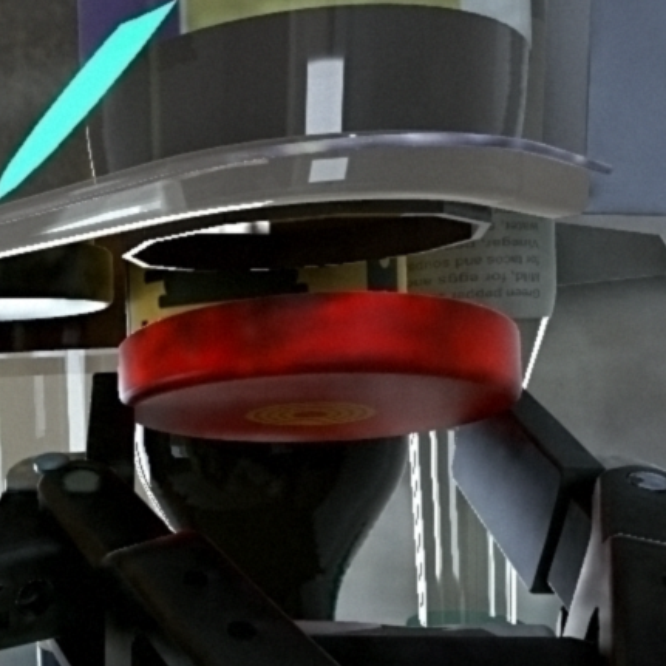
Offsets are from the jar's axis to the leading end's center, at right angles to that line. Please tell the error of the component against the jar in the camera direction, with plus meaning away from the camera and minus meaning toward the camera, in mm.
+4.8 mm
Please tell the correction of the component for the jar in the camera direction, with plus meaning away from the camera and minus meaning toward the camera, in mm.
-4.8 mm
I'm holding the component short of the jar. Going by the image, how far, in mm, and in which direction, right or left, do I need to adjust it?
0.8 mm, left
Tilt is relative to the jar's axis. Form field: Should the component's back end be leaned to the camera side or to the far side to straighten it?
The back end should be leaned 13° to the far side.
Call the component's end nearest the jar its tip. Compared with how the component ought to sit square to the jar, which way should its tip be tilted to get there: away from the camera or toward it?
Toward it
